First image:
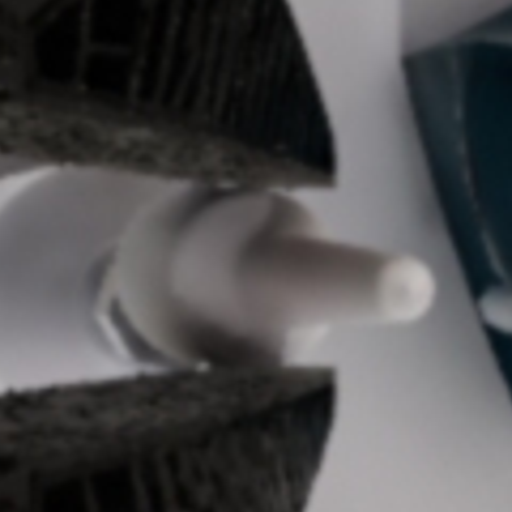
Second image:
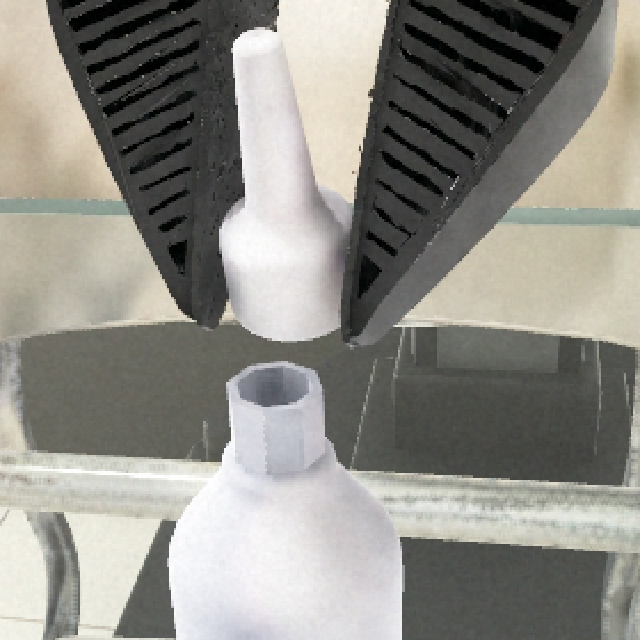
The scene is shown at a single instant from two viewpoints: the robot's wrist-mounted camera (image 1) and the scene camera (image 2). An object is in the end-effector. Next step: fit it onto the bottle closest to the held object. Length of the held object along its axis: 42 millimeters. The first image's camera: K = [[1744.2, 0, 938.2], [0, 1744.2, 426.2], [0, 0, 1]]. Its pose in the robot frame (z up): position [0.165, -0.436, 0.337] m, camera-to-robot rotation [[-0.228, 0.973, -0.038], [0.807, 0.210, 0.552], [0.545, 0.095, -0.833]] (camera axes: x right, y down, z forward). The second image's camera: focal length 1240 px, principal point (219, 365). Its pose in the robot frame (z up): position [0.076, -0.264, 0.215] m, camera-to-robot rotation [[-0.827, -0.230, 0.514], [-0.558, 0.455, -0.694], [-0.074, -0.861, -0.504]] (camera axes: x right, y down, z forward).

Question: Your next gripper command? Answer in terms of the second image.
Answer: Swing the object's rear end 5° right and 14° farther from the camera, pivoting on its leading end. Move the object 4.2 mm left and 1.4 mm farther from the camera. Then push it straight on.
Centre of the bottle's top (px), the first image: (176, 310)
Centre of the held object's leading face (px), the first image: (200, 275)
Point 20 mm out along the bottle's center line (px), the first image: (210, 317)
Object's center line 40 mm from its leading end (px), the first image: (397, 287)
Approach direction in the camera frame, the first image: [-0.55, -0.10, 0.83]
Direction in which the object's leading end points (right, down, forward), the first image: [-0.74, -0.09, 0.66]
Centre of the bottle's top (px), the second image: (274, 385)
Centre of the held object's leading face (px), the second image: (298, 298)
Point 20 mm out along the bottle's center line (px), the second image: (267, 266)
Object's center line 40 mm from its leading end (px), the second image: (259, 54)
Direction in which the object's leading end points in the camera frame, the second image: [0.16, 0.70, 0.69]
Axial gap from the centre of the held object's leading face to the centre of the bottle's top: 15.3 mm
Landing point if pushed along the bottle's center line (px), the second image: (302, 389)
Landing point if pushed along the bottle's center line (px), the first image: (175, 272)
